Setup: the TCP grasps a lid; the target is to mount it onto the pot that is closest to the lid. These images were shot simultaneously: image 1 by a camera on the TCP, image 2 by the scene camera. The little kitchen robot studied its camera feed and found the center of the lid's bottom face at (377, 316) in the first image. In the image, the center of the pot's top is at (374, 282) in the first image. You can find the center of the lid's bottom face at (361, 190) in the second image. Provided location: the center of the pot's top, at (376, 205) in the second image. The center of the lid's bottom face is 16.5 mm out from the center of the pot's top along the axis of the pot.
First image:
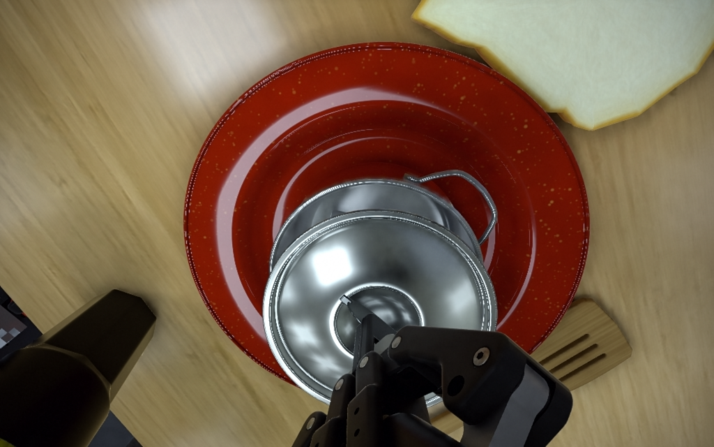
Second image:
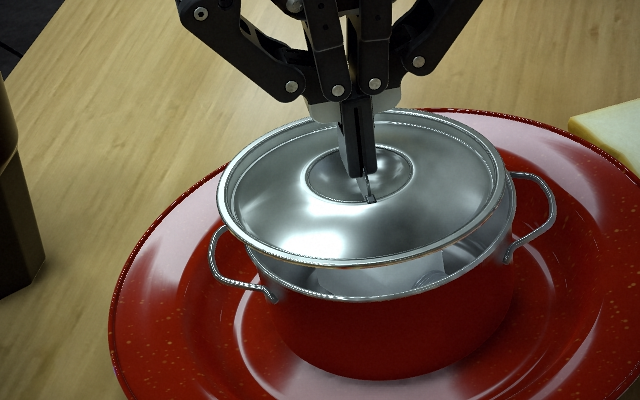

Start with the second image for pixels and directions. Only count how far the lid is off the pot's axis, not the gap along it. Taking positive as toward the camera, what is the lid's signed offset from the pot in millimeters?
+9.2 mm
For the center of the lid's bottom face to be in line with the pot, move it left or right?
right
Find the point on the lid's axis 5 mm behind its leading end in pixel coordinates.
(360, 180)
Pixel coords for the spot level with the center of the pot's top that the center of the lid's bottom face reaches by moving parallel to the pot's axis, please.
(366, 220)
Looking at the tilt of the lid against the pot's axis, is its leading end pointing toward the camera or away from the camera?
toward
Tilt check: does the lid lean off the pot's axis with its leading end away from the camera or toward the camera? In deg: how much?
toward, 4.3 deg
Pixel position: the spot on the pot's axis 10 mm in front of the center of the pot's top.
(373, 187)
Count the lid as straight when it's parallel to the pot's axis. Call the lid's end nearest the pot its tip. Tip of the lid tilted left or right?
Left
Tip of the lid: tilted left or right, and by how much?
Left by 3.8°
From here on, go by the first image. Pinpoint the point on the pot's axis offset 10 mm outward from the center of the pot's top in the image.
(374, 292)
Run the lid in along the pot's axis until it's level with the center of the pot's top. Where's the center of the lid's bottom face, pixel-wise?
(378, 298)
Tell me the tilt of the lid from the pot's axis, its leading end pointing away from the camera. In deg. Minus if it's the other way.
+5.7
